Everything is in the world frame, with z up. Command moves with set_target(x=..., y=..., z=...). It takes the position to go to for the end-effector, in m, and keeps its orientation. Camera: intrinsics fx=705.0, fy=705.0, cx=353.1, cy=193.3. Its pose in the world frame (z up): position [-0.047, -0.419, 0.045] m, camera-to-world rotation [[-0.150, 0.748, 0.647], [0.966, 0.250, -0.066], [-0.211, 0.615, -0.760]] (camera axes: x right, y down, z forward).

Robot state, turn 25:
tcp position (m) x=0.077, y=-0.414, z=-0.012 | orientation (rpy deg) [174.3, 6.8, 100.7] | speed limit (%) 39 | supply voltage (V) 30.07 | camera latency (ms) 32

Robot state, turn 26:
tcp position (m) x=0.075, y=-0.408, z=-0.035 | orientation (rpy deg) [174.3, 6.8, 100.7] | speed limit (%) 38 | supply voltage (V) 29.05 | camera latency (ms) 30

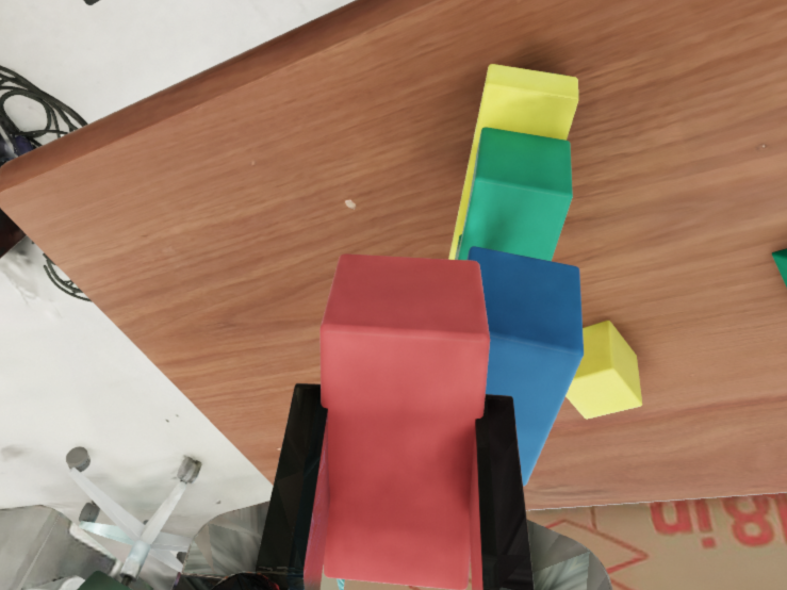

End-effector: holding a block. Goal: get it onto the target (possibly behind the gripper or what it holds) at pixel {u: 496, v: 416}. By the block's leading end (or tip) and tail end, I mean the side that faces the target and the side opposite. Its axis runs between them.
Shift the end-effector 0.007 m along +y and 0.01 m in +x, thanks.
set_target(x=0.085, y=-0.401, z=-0.035)
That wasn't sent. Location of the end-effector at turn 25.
x=0.077, y=-0.414, z=-0.012
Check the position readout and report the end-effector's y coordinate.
-0.408
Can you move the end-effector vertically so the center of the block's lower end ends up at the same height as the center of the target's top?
set_target(x=0.075, y=-0.408, z=-0.047)
